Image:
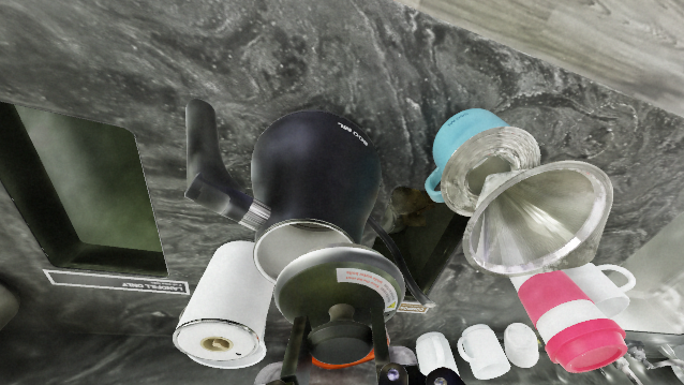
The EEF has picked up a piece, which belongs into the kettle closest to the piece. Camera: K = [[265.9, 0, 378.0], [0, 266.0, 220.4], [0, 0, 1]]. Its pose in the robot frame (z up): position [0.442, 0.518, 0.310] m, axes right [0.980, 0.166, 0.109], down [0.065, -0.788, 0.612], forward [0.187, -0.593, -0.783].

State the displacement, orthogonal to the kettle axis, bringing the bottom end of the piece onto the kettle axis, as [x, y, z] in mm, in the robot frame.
[-25.3, -18.2, 0.0]
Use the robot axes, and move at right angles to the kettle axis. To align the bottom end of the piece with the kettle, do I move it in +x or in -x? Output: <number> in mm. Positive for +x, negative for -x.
-25.3
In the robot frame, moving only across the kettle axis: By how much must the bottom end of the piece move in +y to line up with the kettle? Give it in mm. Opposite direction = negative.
-18.2
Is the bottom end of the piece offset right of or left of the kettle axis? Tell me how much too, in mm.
25.2 mm right
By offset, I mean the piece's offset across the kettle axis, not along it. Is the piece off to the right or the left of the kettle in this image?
The right
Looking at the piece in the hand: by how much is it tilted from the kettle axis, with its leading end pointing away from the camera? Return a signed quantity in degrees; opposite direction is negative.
0
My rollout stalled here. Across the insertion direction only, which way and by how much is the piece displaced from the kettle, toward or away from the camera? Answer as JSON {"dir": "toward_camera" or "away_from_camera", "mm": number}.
{"dir": "toward_camera", "mm": 18.3}
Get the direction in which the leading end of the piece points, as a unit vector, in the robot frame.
[0.00, 0.00, -1.00]
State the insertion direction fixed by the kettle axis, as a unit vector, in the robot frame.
[0.00, 0.00, -1.00]
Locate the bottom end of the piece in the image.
[341, 280]
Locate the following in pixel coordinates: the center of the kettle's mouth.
[307, 260]
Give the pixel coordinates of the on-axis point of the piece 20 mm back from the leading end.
[341, 306]
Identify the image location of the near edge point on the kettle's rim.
[308, 223]
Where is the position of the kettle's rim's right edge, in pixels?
[355, 262]
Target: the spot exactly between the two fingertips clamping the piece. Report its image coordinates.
[342, 322]
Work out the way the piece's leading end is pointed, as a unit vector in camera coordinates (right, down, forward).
[-0.10, -0.62, 0.78]
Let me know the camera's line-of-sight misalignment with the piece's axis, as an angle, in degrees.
50
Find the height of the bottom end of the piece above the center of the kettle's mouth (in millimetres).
34.0
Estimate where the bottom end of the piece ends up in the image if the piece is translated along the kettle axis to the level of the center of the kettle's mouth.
[341, 245]
